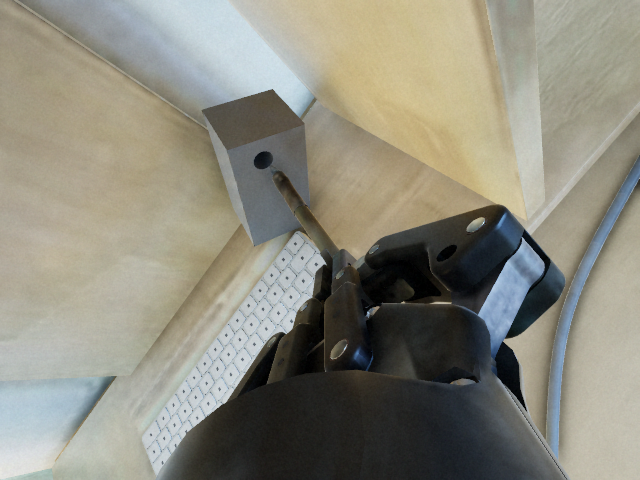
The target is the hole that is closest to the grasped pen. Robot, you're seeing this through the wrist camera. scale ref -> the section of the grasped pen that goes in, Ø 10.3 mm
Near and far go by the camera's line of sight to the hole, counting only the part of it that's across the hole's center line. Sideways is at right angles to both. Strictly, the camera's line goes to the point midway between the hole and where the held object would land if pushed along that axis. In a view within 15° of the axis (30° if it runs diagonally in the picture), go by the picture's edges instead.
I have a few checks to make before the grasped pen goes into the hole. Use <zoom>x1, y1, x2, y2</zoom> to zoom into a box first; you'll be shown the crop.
<zoom>220, 120, 320, 220</zoom>
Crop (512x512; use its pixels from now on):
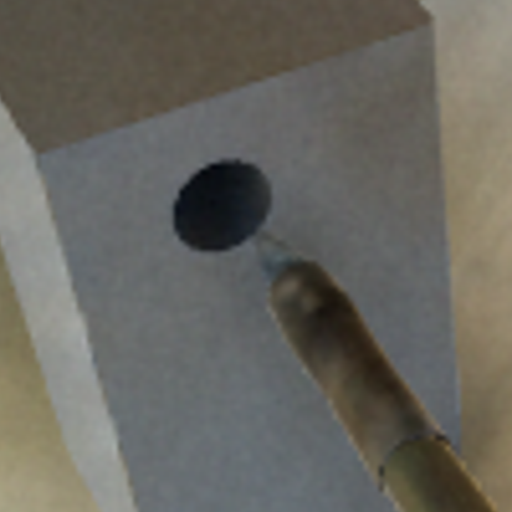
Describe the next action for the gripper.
Shift the grasped pen 2 mm to the left. Then push it straight in.
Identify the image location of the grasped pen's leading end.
(260, 234)
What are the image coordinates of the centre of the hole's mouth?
(222, 207)
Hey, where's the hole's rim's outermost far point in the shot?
(246, 240)
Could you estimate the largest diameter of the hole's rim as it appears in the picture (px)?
106
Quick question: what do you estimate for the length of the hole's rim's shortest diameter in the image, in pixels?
83
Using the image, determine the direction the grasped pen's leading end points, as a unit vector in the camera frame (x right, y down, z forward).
[-0.47, -0.68, 0.56]
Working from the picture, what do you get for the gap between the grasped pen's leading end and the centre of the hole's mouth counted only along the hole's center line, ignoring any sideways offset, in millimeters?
10
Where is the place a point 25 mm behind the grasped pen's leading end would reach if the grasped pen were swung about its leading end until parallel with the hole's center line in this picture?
(337, 342)
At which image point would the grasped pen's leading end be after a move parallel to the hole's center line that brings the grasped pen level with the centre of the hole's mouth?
(231, 194)
